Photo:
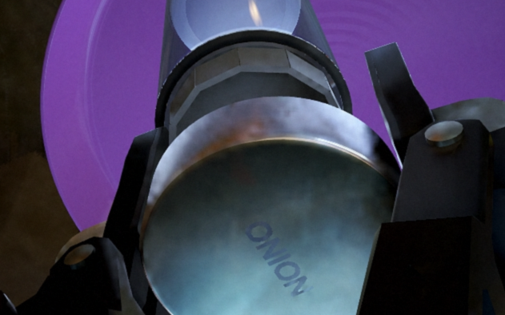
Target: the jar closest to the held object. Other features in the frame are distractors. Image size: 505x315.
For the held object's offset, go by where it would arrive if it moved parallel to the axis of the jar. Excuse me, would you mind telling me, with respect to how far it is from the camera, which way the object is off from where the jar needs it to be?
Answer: Too near the camera
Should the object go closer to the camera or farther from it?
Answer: Farther
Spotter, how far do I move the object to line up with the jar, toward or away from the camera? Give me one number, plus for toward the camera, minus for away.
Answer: -3.4 mm
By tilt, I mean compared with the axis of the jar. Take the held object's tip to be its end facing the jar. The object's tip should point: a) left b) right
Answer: a
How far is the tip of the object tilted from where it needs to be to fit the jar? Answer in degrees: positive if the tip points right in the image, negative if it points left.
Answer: +5°
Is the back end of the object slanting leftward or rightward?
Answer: It slants leftward.
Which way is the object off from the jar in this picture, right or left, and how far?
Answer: Right, 1.6 mm
